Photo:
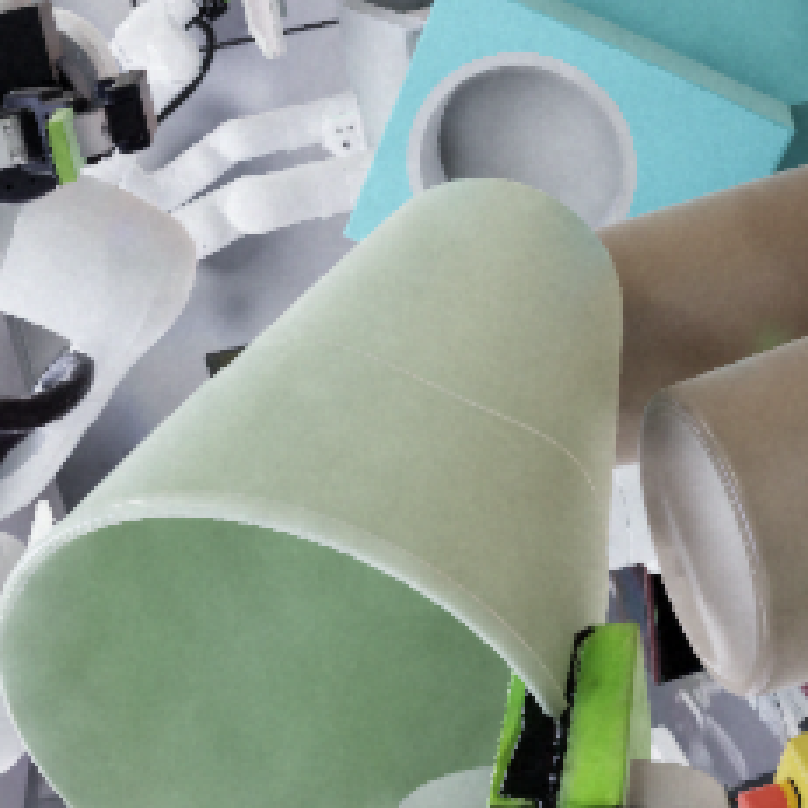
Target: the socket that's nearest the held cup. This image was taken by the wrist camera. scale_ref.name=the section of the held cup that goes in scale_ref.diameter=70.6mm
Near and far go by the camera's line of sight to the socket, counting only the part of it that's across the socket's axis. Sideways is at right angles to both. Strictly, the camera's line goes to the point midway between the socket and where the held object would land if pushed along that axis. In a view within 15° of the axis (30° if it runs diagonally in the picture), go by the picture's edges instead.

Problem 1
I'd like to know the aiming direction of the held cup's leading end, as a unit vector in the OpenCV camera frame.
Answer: [0.21, -0.37, 0.90]
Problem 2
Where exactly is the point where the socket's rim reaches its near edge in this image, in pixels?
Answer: [570, 79]
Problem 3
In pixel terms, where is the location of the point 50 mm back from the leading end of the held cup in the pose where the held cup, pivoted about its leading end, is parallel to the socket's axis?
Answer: [447, 384]
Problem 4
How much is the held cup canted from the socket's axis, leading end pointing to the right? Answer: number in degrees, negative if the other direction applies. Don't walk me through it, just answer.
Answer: -1
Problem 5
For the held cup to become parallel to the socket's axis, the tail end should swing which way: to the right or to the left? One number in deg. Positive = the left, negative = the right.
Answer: 1
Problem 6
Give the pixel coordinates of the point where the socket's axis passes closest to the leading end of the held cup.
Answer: [443, 285]
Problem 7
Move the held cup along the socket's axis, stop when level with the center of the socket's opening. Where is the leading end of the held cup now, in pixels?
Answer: [555, 178]
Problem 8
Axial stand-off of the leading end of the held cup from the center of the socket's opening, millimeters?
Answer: Can't tell exactly from this far: about 86 to 127 mm. A closer look would help.
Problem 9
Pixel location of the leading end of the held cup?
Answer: [491, 300]
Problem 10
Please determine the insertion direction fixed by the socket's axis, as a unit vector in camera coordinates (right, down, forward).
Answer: [0.21, -0.33, 0.92]
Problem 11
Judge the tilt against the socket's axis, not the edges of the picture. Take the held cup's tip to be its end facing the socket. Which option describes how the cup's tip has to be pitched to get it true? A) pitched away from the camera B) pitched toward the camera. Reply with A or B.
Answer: A
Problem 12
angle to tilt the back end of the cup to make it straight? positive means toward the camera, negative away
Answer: +2°
